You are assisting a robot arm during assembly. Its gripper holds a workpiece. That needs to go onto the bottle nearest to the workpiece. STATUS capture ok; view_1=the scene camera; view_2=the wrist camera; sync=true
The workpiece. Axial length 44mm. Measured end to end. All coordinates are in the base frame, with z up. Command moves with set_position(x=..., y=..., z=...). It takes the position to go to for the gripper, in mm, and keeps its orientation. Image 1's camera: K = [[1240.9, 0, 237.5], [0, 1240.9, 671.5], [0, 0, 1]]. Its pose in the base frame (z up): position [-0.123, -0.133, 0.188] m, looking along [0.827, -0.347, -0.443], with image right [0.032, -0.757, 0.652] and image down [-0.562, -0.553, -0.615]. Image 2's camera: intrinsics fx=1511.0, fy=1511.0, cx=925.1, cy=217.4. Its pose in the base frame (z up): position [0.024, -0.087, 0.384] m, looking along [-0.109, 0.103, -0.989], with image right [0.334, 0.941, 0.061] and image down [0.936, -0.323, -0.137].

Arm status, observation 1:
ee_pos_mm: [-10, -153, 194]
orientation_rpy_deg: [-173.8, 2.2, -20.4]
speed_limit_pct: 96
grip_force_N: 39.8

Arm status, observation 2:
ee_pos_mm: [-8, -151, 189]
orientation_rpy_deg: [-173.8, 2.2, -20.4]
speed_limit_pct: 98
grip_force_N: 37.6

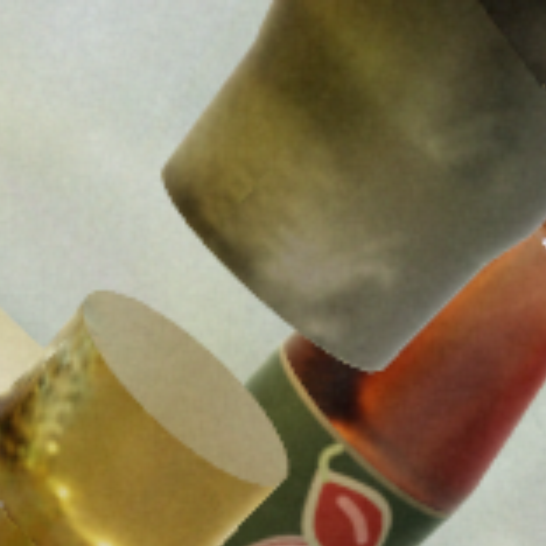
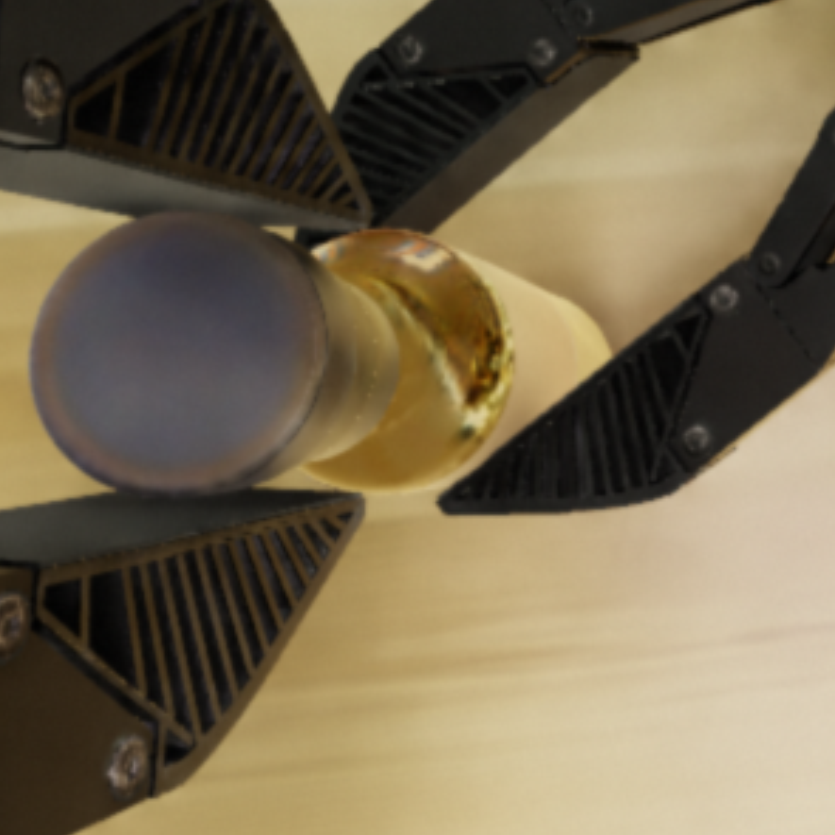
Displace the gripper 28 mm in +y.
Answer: set_position(x=-8, y=-123, z=189)
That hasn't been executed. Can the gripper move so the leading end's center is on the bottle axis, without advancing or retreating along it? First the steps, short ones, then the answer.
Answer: Now at [-8, -151, 189]
Move by [-3, -1, 0]
x: -8 - 3 = -11
y: -151 - 1 = -152
z: 189 + 0 = 189
=> set_position(x=-11, y=-152, z=189)
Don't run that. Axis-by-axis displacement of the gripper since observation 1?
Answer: [2, 2, -5]
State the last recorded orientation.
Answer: [-173.8, 2.2, -20.4]
